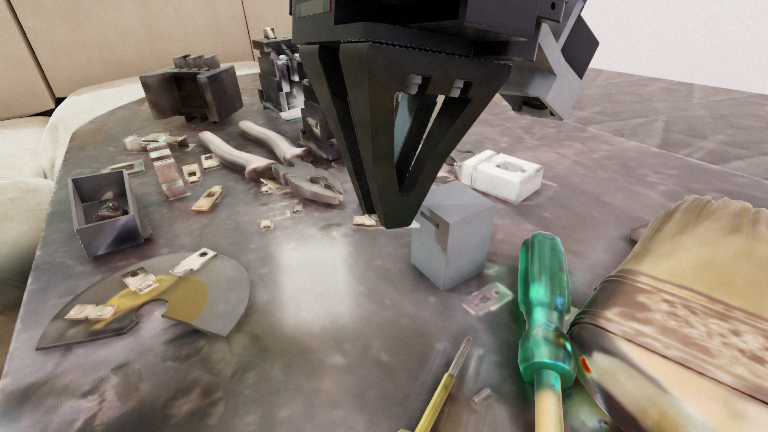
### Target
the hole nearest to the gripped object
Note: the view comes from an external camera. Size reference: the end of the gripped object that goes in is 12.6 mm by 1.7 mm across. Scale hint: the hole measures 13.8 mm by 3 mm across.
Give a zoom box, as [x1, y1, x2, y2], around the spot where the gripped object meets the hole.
[360, 170, 480, 290]
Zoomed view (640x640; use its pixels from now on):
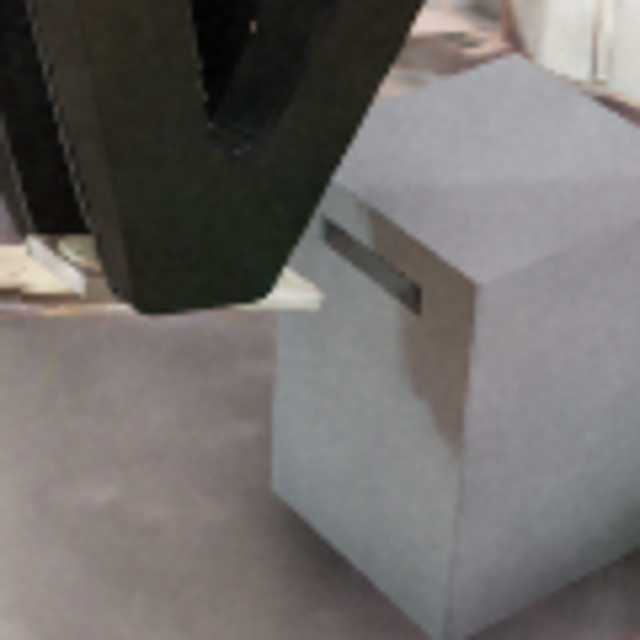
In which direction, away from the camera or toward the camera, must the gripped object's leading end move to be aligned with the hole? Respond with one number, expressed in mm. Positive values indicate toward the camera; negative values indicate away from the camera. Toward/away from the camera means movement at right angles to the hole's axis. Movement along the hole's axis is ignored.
-0.6
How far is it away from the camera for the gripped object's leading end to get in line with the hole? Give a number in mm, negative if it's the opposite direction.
0.6
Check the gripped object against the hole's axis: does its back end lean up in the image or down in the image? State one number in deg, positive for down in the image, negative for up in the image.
-19
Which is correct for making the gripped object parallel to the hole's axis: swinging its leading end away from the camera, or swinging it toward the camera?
toward
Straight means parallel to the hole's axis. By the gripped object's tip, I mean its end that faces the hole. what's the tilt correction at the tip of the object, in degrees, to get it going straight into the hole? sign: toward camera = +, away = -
+13°
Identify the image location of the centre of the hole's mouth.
[368, 262]
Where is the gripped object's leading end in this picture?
[282, 275]
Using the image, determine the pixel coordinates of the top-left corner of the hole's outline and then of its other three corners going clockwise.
[324, 216], [415, 285], [413, 310], [323, 241]
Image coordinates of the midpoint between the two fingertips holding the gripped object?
[142, 269]
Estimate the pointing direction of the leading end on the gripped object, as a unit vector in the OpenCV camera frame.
[0.81, 0.05, 0.58]
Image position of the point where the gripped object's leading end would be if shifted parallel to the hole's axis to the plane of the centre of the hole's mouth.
[363, 242]
